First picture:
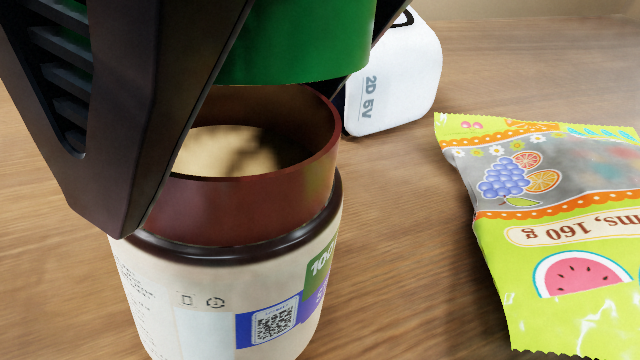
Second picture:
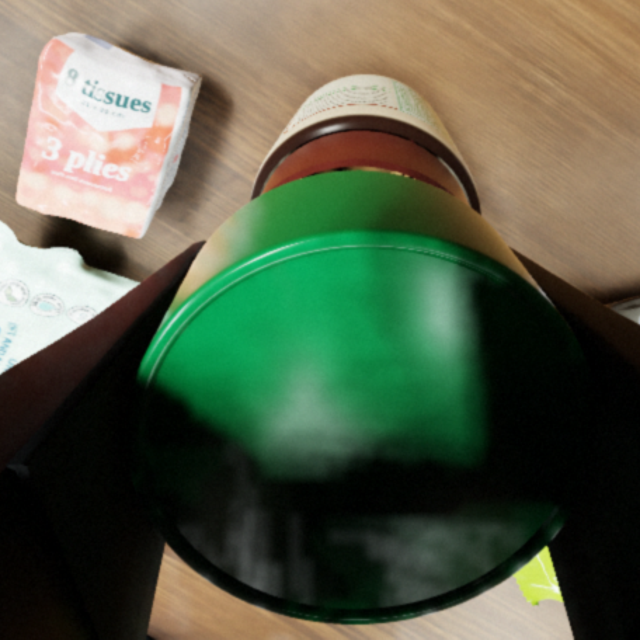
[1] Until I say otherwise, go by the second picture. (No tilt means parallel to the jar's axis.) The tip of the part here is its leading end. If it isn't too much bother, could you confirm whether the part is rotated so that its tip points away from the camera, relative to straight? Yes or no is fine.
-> Yes
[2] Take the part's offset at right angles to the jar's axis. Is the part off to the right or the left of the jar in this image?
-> The left
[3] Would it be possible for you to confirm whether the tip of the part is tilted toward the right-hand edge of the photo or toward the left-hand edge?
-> It is tilted toward the left-hand edge.
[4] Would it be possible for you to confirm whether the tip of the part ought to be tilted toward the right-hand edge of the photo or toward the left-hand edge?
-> It ought to be tilted toward the right-hand edge.
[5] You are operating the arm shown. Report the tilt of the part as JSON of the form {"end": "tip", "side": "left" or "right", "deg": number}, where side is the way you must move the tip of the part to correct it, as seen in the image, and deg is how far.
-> {"end": "tip", "side": "right", "deg": 6.1}
